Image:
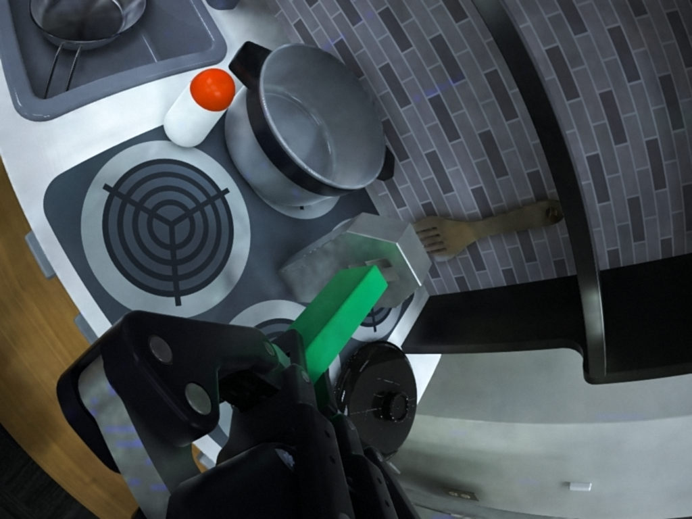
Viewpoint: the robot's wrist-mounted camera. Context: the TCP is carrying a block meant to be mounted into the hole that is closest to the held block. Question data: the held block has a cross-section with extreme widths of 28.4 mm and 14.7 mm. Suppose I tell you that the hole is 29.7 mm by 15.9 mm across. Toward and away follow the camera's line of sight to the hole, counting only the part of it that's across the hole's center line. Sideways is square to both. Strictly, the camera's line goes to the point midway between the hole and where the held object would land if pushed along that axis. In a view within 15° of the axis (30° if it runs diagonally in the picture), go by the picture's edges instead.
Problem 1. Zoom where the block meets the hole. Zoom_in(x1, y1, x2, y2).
zoom_in(270, 190, 430, 350)
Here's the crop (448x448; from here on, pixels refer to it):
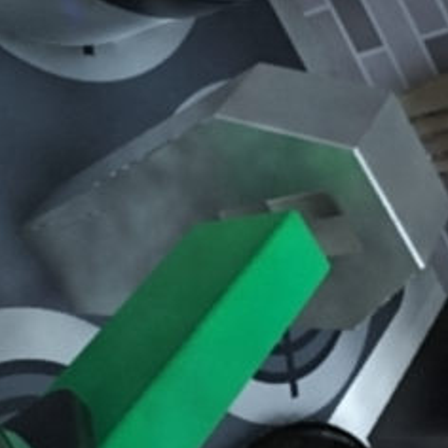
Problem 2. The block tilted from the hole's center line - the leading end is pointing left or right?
Right
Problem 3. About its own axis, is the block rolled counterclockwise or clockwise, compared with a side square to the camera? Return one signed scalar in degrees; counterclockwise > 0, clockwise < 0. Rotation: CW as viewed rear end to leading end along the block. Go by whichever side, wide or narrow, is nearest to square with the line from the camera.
-30.1
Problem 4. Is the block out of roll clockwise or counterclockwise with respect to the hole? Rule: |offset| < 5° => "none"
none
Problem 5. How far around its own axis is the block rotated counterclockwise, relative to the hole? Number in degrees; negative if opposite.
0.0
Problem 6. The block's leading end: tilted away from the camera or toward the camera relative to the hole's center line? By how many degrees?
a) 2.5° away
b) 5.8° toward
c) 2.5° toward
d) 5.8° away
c
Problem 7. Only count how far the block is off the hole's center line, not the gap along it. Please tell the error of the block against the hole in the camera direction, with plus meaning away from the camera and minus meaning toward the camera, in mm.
-3.6 mm
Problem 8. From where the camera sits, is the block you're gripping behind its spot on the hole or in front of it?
In front
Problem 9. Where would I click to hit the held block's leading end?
(261, 243)
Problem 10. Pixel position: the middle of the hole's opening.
(288, 230)
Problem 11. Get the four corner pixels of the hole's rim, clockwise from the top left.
(215, 211), (327, 187), (365, 250), (253, 268)
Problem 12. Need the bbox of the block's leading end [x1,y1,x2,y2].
[192, 205, 334, 277]
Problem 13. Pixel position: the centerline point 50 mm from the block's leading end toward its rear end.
(108, 431)
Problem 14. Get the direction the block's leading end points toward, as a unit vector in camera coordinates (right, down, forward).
[0.53, -0.60, 0.60]
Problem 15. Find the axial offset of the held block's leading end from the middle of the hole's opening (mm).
9.7 mm
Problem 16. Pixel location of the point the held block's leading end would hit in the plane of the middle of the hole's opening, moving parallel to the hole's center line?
(282, 212)
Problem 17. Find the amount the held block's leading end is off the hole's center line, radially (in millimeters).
4.6 mm
